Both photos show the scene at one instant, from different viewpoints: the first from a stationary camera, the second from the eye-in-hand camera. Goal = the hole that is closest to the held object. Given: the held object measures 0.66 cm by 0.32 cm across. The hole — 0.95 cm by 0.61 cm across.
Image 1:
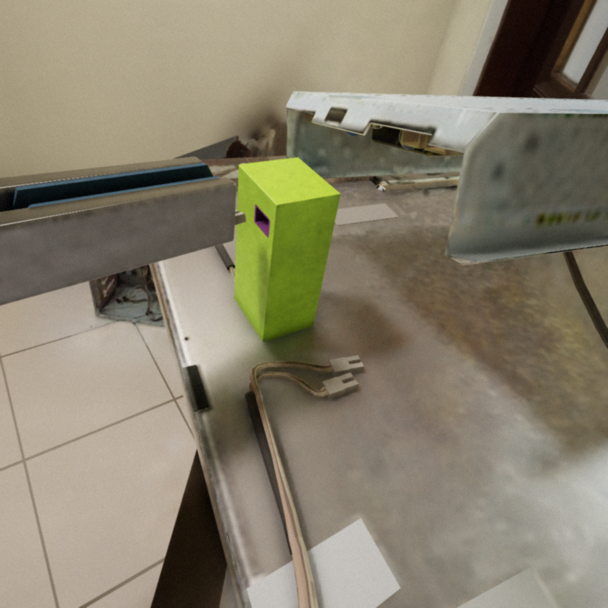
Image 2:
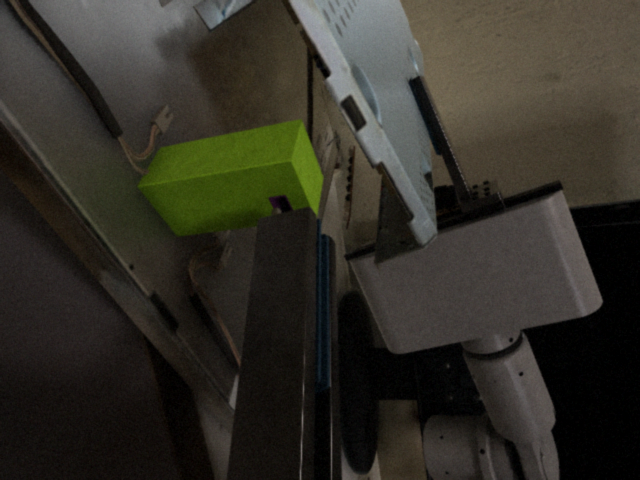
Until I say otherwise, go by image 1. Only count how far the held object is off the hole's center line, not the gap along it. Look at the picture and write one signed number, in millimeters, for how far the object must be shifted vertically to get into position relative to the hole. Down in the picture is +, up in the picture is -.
+3.1 mm

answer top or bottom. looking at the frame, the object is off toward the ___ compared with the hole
top

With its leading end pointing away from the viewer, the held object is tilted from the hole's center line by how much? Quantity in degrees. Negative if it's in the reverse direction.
7

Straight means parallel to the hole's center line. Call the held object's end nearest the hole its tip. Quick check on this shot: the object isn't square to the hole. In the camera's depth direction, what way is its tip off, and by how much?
Away from the camera, 7°

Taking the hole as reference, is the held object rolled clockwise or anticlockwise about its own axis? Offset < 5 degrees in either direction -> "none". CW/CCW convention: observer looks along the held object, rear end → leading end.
anticlockwise

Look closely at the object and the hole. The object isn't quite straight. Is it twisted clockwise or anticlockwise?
anticlockwise

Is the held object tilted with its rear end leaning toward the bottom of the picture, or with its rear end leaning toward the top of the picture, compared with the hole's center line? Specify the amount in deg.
5 degrees down

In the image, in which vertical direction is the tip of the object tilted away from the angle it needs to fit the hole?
Up
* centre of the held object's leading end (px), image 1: [240, 215]
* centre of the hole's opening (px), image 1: [261, 221]
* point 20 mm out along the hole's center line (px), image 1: [207, 231]
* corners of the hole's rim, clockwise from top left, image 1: [256, 206], [268, 220], [267, 235], [255, 221]
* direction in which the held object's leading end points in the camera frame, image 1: [0.77, -0.35, 0.53]
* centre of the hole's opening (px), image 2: [282, 206]
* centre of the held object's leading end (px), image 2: [279, 212]
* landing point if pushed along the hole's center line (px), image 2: [283, 200]
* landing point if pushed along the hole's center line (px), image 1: [258, 212]
